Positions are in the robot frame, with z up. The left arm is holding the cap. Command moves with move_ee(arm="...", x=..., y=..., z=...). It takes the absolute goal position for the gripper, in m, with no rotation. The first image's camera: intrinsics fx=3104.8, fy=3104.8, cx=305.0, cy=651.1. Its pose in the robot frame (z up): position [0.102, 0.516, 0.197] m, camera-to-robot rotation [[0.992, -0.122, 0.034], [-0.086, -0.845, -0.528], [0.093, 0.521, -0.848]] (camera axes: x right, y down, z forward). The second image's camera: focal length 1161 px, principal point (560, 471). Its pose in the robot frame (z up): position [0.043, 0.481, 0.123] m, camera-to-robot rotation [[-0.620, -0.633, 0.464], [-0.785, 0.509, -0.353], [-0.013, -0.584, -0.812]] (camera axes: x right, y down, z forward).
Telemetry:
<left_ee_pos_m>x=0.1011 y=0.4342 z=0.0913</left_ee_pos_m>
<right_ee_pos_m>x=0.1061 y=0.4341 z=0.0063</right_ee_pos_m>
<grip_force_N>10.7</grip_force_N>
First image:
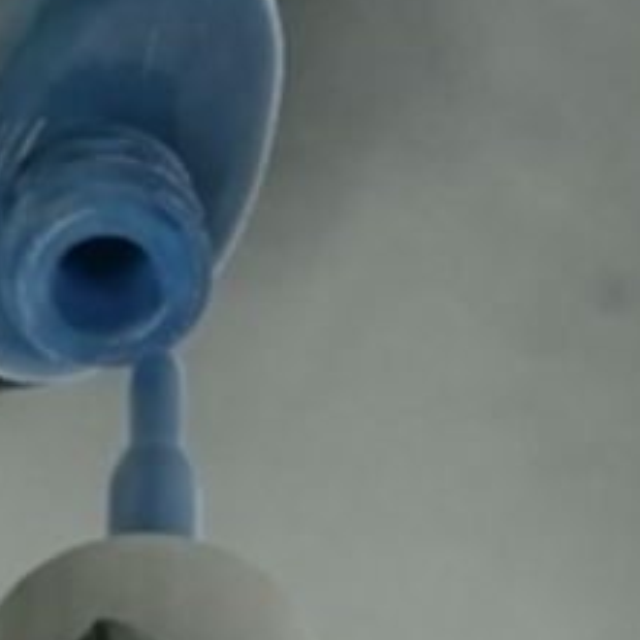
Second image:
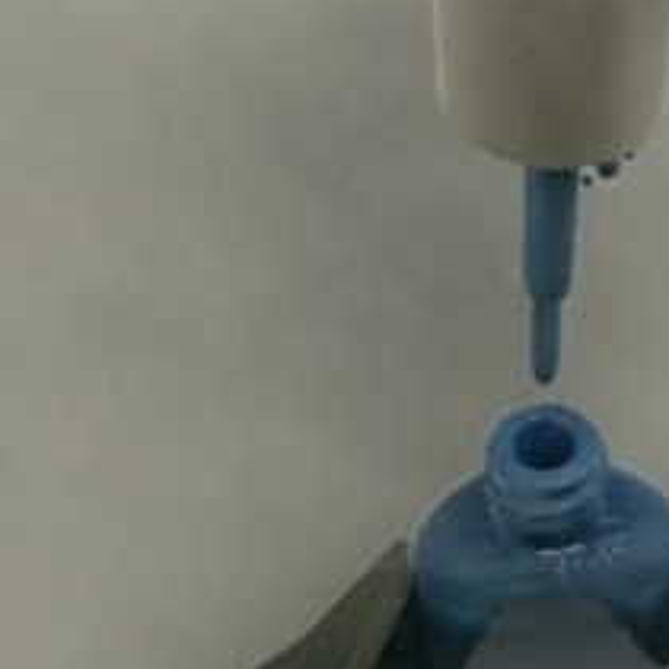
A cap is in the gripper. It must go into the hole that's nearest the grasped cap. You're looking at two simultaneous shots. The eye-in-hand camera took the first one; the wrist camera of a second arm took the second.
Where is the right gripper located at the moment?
x=0.1061 y=0.4341 z=0.0063
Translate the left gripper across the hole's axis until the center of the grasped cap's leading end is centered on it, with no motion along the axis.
move_ee(arm="left", x=0.0986, y=0.4362, z=0.0913)
